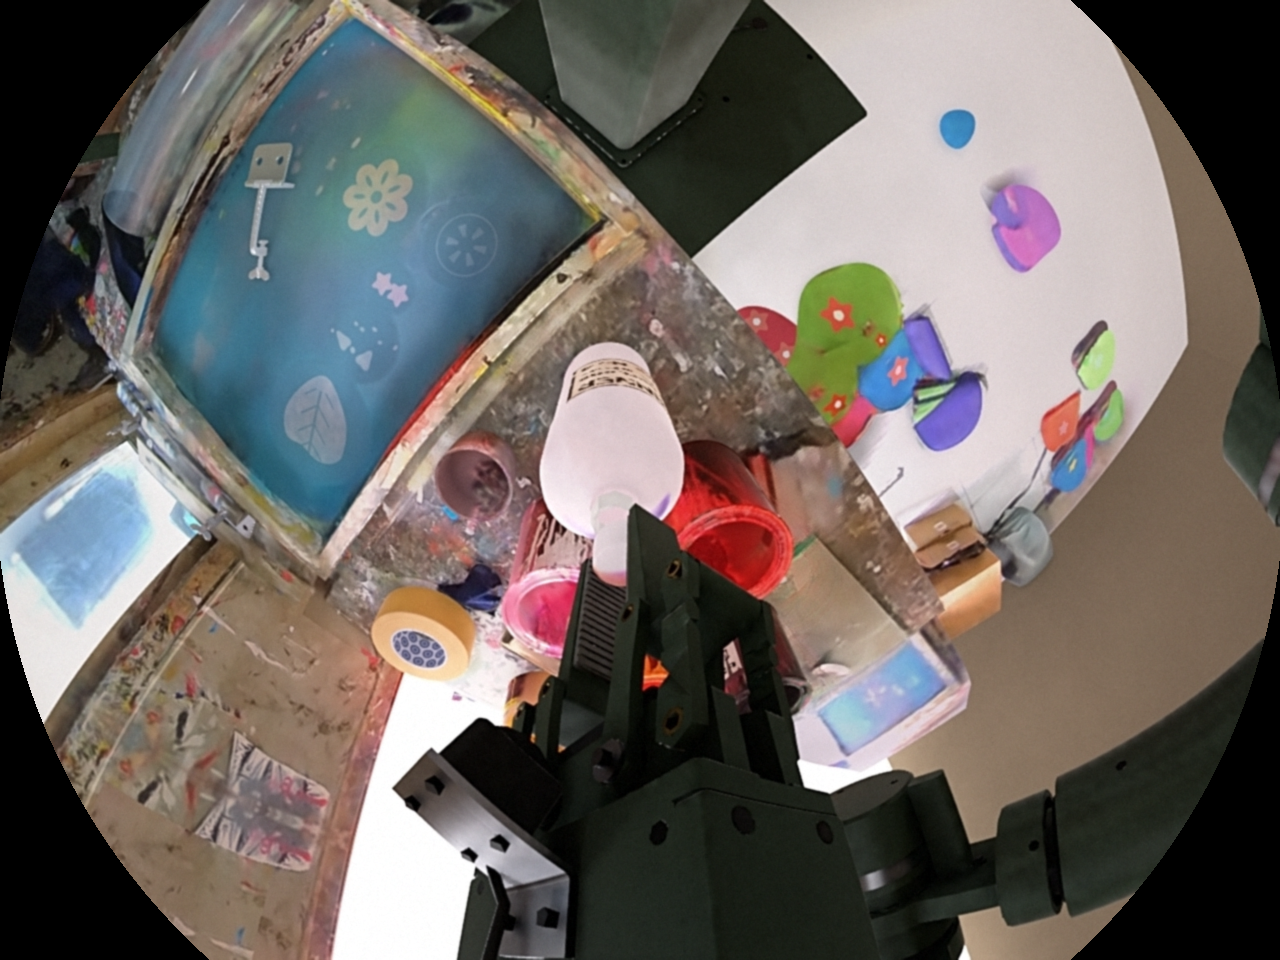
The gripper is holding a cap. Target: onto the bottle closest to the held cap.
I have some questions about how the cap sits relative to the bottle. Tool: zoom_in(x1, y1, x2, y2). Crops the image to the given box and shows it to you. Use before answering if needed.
zoom_in(560, 470, 690, 600)
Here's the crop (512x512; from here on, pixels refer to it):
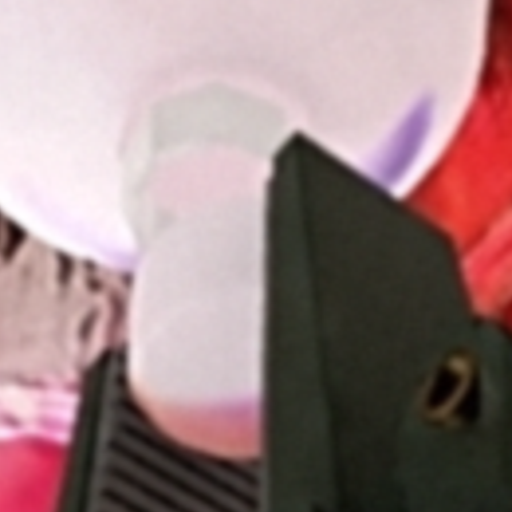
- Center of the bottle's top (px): (217, 214)
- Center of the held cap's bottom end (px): (249, 292)
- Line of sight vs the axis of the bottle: 33.2 deg
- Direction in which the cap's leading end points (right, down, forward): [-0.06, -0.44, 0.90]

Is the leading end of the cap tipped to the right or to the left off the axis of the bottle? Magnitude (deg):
Right, 1.7 deg

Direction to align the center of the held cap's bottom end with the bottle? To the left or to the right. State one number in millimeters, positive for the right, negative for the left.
-3

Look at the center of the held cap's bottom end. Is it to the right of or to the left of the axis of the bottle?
Right

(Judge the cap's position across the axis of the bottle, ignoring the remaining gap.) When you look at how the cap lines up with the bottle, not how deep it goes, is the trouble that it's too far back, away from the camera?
Yes

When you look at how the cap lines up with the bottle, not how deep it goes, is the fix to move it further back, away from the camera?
No
